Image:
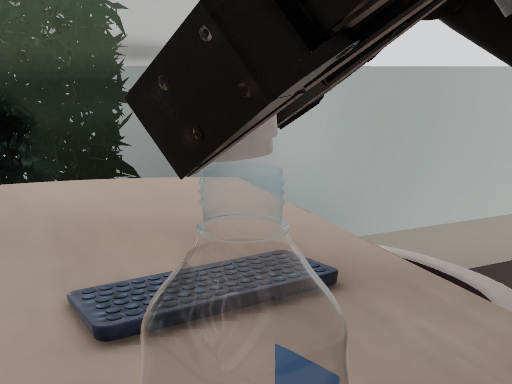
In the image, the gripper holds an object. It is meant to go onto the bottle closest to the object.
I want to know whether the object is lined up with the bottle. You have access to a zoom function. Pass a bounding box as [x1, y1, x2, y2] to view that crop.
[130, 40, 380, 290]
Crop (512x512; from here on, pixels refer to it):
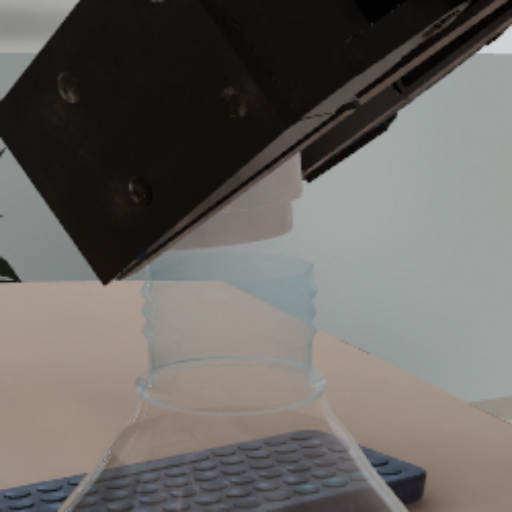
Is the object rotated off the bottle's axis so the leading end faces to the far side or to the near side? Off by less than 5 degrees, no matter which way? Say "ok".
ok
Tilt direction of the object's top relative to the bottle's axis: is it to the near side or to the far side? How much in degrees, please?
far side, 1 degree
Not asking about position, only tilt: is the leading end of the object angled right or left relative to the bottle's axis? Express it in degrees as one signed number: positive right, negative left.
3
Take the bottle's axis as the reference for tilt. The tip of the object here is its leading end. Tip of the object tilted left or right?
Right
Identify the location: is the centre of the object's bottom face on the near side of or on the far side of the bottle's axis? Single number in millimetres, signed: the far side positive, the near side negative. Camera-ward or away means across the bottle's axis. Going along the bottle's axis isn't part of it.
-7.5
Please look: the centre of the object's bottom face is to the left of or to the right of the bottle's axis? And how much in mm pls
left, 5.6 mm
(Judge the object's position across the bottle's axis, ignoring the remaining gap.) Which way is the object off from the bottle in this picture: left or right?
left
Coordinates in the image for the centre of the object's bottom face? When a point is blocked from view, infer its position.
(191, 235)
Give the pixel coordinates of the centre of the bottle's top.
(230, 280)
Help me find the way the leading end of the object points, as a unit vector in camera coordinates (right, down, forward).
[0.06, 0.98, 0.19]
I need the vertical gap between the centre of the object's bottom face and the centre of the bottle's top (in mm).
7.9 mm
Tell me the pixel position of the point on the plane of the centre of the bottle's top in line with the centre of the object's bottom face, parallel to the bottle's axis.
(192, 290)
